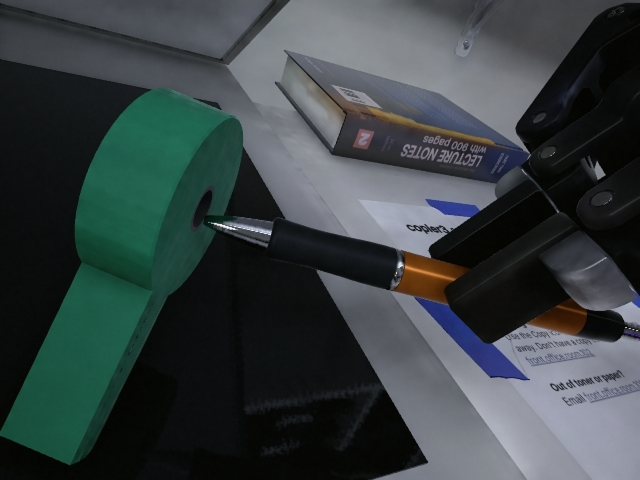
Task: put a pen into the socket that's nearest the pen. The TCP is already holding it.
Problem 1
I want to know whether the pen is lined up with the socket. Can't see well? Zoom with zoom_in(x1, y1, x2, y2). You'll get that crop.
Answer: zoom_in(120, 140, 310, 330)
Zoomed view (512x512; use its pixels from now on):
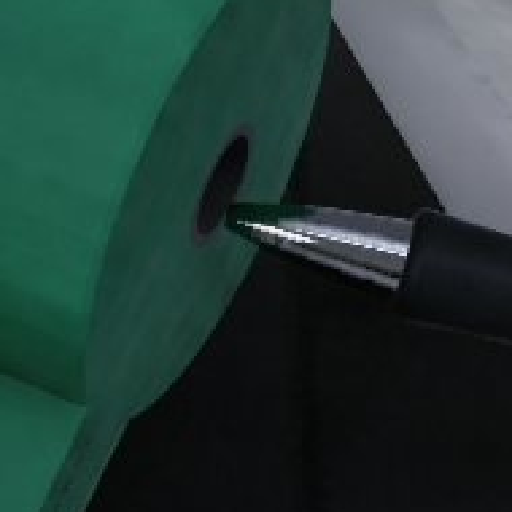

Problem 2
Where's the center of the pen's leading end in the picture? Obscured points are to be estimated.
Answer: (227, 215)

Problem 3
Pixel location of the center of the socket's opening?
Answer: (223, 185)

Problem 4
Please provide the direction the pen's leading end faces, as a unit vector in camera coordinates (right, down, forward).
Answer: [-0.95, -0.25, -0.18]

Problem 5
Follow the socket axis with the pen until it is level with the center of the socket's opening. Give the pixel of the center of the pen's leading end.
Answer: (204, 205)

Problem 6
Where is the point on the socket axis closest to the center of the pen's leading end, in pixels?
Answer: (245, 194)

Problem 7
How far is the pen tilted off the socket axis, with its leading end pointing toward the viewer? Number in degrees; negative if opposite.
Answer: 10.4

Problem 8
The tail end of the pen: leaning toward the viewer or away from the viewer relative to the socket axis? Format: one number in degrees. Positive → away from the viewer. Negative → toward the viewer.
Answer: 10.4

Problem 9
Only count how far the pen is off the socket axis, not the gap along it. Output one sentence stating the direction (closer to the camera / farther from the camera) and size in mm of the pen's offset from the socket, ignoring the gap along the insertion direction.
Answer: The pen is 3.2 mm closer to the camera.

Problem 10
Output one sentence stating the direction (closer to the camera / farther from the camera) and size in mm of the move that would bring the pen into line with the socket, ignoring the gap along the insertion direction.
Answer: Move it 3.2 mm farther from the camera.

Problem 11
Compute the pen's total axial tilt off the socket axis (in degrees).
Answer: 13.2
